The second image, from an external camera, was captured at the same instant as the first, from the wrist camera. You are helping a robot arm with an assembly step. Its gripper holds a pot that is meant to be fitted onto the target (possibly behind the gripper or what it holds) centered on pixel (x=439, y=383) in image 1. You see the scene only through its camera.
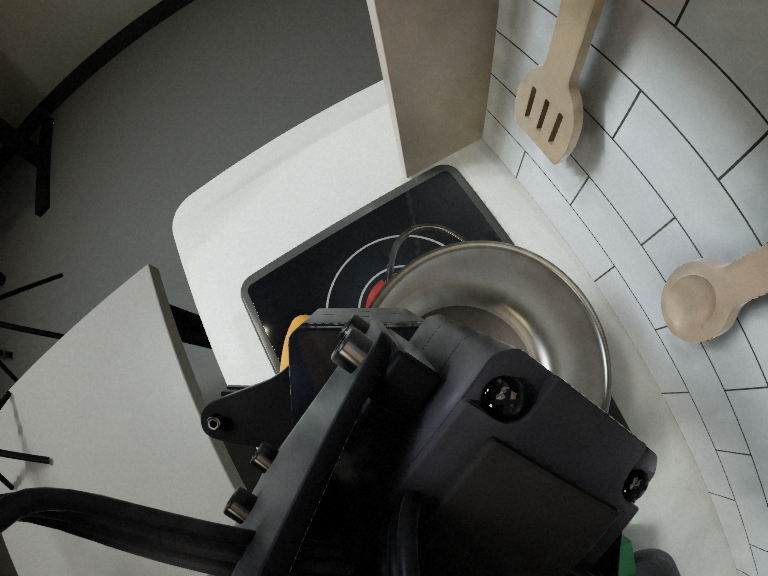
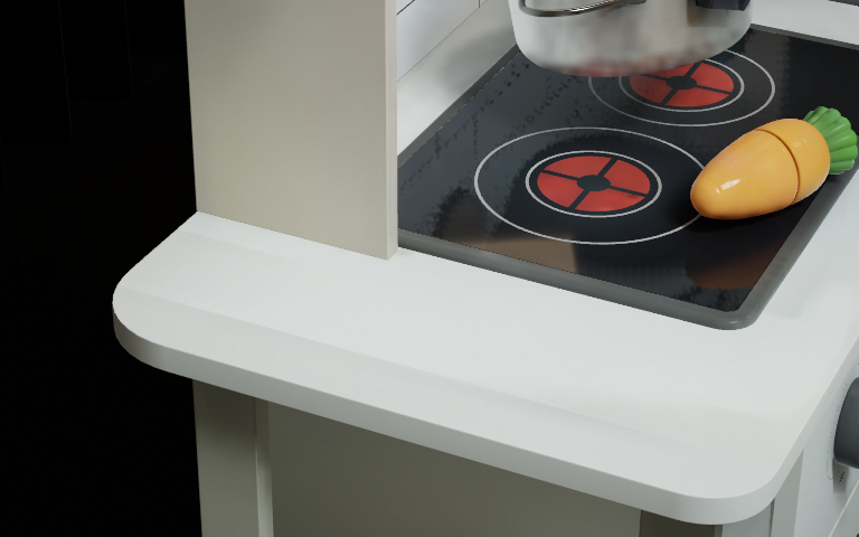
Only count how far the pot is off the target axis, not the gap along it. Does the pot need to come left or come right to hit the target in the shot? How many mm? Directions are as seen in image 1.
Left, 12.6 mm
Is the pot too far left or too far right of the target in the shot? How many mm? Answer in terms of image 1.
Right, 12.6 mm
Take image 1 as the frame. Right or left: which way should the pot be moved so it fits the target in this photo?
left
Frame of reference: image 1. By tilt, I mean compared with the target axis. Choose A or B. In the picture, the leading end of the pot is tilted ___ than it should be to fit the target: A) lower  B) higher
A
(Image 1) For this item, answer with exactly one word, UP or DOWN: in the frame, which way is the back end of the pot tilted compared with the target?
UP
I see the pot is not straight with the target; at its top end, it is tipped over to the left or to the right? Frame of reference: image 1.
It is tipped to the right.
